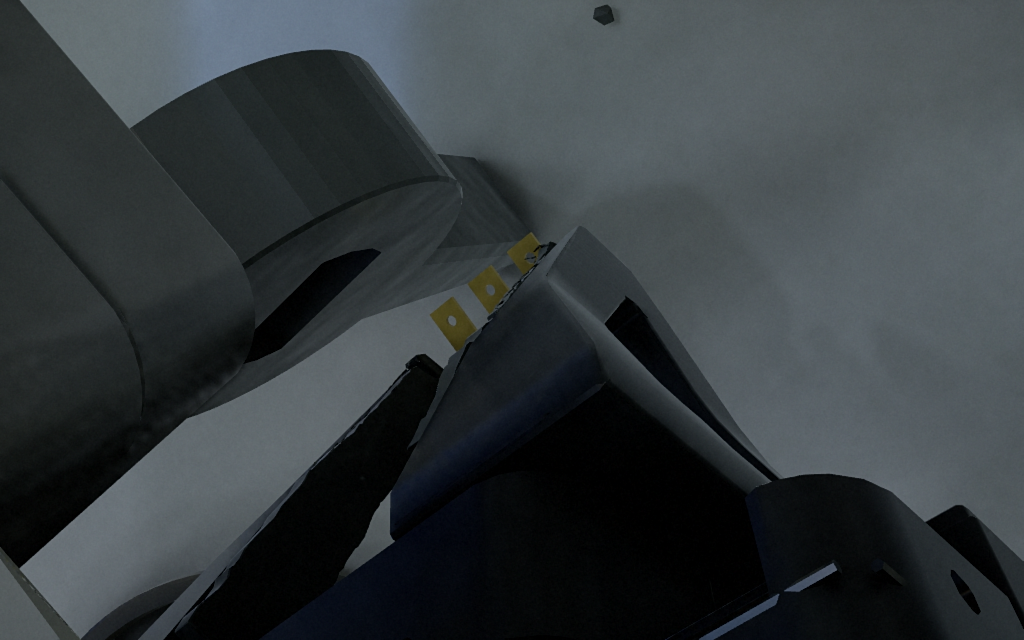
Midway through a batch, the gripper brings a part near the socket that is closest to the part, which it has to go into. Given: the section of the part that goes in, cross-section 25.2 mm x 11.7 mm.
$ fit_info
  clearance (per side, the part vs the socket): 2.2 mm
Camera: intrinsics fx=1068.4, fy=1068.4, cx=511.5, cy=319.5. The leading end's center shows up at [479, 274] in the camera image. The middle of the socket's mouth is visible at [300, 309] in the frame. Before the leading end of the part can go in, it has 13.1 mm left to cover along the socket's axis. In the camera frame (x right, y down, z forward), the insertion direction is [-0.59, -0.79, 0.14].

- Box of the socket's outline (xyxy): [218, 249, 381, 367]
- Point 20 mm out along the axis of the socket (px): [374, 413]
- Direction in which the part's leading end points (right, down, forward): [-0.59, -0.80, 0.06]
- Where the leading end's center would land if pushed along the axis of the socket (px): [428, 206]
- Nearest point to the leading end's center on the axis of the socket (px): [348, 377]

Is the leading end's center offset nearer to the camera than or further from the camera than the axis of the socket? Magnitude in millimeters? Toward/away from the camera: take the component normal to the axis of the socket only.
Nearer, 6 mm

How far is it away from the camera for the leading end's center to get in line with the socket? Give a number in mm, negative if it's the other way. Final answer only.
+6

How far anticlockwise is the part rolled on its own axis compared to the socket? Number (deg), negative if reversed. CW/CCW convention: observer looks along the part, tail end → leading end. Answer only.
-2

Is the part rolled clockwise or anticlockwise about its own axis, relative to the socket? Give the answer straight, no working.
Clockwise

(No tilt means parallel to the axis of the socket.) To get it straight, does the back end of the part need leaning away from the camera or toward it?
Toward the camera

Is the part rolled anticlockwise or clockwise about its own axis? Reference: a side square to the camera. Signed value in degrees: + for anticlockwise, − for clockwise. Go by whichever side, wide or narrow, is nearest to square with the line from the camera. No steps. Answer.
+22
